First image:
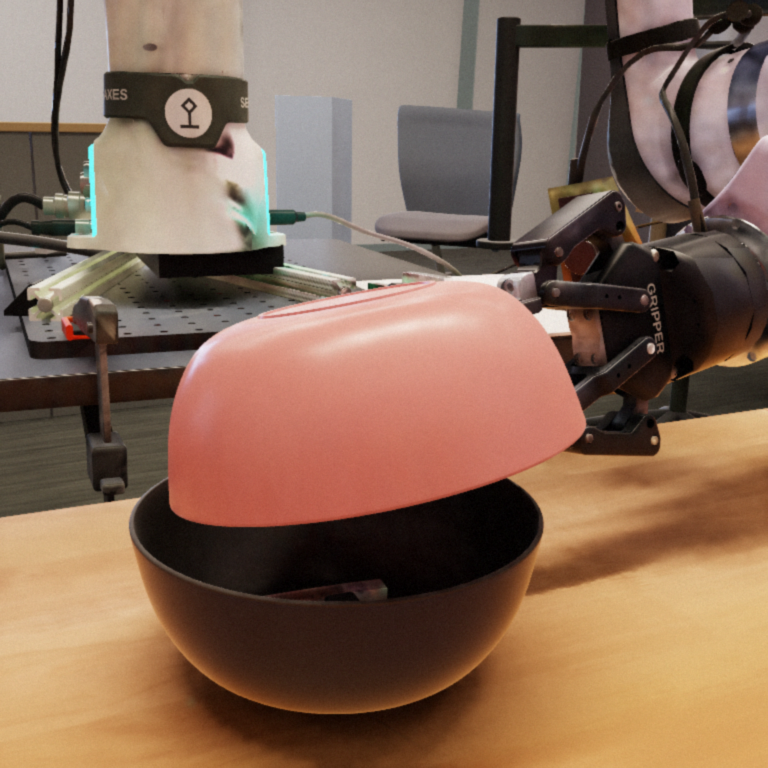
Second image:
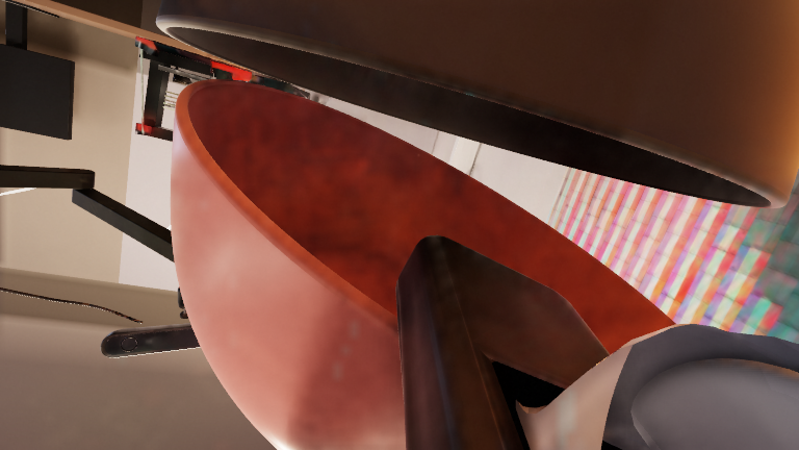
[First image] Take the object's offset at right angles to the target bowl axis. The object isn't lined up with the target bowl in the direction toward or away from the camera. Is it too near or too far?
Too near

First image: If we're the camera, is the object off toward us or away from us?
toward us

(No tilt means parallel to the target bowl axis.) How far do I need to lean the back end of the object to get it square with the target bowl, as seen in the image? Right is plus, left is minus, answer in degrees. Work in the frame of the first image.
11.5°

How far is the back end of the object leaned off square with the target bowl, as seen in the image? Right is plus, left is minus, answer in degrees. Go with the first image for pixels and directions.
-11.5°

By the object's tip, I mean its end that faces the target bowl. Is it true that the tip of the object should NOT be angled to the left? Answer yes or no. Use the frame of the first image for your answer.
no

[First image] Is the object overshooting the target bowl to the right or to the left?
right

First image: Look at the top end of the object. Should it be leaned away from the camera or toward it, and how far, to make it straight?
Toward the camera, 6.6 degrees

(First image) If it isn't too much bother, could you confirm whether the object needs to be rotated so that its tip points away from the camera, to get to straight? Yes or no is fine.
Yes

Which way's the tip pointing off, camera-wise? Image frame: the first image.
Toward the camera.
